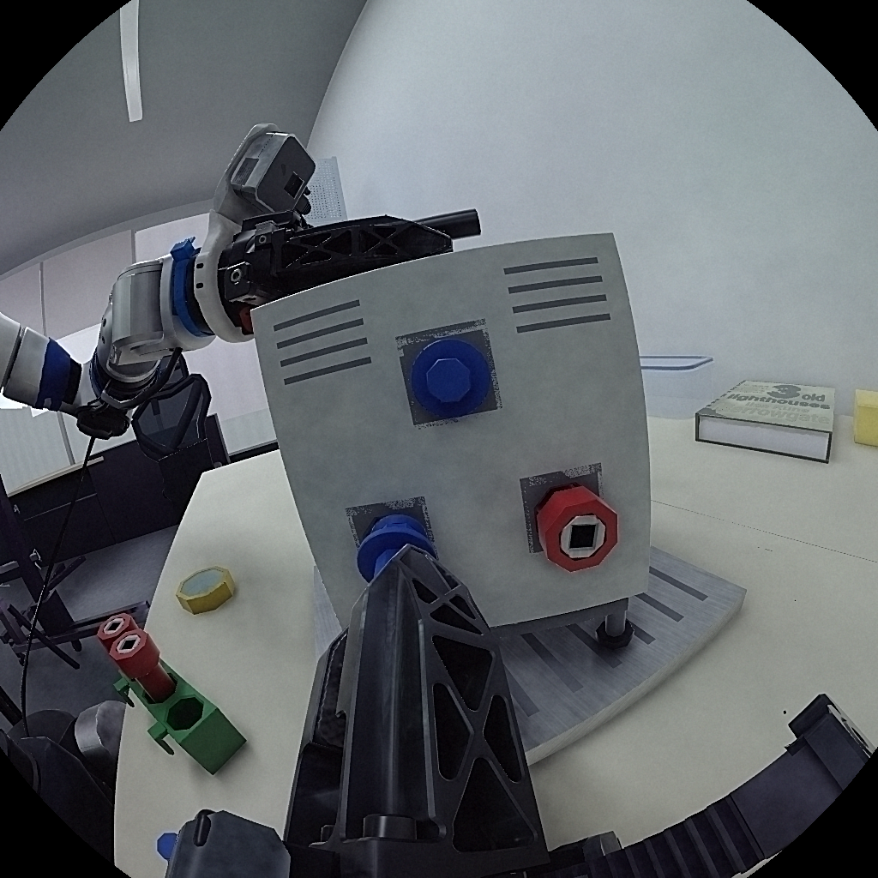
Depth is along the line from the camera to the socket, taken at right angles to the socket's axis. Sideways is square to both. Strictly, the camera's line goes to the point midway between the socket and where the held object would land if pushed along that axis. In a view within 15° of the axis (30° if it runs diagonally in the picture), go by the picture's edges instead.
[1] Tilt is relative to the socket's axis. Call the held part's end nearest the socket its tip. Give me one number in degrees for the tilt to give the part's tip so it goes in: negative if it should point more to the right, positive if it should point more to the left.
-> -8°
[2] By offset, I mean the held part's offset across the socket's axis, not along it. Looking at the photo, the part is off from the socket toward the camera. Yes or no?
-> Yes
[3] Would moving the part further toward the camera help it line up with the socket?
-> No
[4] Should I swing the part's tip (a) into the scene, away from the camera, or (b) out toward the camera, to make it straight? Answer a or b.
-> a
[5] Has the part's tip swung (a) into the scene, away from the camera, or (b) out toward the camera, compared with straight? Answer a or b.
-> b
